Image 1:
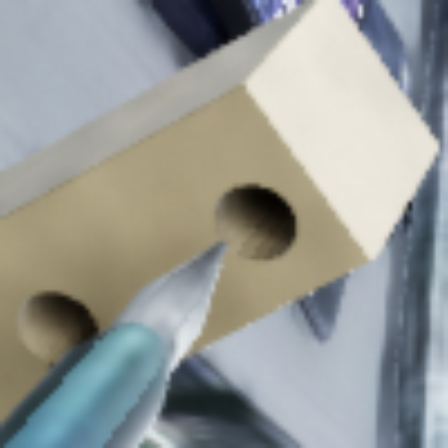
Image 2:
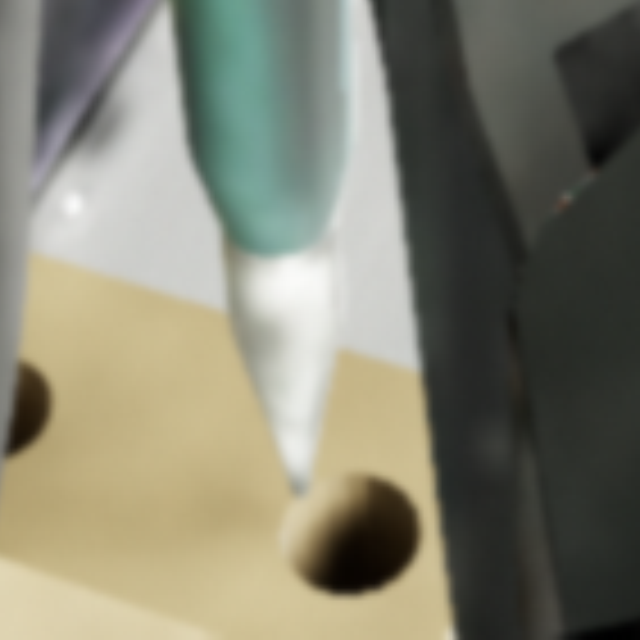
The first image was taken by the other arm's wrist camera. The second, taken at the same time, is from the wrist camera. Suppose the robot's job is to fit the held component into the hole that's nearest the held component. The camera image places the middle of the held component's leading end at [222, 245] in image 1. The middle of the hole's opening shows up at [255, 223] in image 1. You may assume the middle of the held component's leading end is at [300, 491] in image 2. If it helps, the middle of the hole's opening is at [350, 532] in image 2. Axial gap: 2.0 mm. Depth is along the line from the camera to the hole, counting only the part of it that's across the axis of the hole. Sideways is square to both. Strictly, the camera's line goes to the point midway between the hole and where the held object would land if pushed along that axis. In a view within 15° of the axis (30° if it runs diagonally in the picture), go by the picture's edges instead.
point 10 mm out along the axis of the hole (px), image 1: [222, 267]
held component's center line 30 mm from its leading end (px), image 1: [100, 398]
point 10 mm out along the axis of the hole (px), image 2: [345, 415]
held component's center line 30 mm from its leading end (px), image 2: [270, 110]
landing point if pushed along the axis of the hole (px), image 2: [301, 515]
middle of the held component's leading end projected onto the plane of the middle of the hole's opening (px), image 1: [228, 236]
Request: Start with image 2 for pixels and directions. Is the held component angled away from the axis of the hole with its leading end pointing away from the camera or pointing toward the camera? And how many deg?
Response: toward, 1°
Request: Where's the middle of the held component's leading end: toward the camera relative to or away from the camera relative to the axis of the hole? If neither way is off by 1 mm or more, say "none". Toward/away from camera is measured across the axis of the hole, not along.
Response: away
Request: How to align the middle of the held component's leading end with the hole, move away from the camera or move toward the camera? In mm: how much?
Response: toward, 1.5 mm
